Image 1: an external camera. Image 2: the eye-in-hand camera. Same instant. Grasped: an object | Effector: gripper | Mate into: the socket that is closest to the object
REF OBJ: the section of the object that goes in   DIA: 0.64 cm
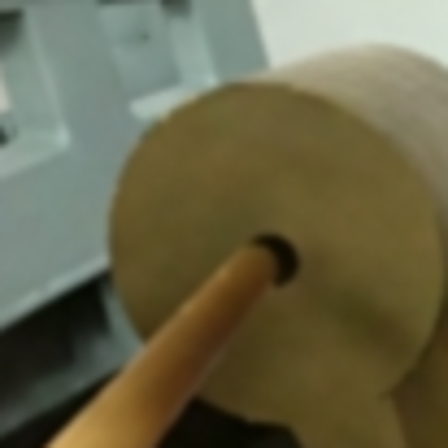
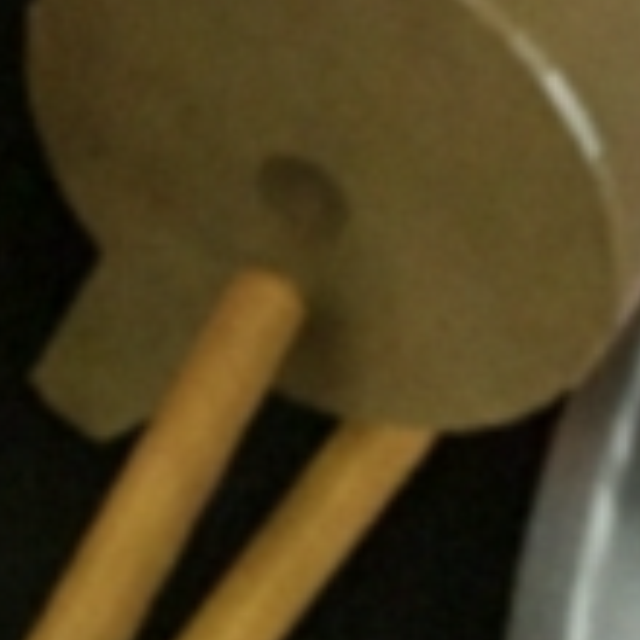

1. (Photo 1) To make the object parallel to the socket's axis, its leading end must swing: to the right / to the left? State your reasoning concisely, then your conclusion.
Leading end at (257, 264)
30 mm back along its center line: (169, 370)
If it were straight, that would be at (128, 359)
The difference has a component of 38.8 px to the right
At about 9.73 px/mm, that's 38.8 / 9.73 = 4.0 mm
Its tail end leans asin(4.0 / 30) = 8° that way, so its leading end points to the left
So: Right

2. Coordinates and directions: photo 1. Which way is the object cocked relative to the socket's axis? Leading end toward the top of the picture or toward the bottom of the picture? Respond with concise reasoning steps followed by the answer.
Leading end at (257, 264)
30 mm back along its center line: (169, 370)
If it were straight, that would be at (128, 359)
The difference has a component of 9.5 px toward the bottom of the picture
At about 9.82 px/mm, that's 9.5 / 9.82 = 1.0 mm
Its tail end leans asin(1.0 / 30) = 2° that way, so its leading end points toward the top of the picture
So: Up

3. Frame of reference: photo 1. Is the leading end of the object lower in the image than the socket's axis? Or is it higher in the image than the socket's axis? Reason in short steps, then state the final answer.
Leading end at (257, 264), socket at (271, 260)
Gap along the axis ≈ 6.7 mm
Pushed straight in, it lands at (279, 248)
Its miss has a component of 12.7 px toward the top of the picture
Scale that way ≈ 7.51 px/mm
Offset = 12.7 / 7.51 = 1.7 mm
So: Higher
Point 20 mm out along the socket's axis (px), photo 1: (199, 314)
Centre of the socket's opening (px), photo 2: (302, 197)
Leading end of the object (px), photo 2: (274, 286)
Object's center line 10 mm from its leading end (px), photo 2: (200, 419)
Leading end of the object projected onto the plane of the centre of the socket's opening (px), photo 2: (328, 205)

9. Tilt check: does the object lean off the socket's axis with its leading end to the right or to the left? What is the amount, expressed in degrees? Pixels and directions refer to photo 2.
6° left

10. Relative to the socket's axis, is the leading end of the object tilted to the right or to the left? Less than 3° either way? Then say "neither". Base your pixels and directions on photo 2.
Left

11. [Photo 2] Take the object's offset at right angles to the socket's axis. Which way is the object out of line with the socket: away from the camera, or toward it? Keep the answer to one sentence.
It is out of line toward the camera.
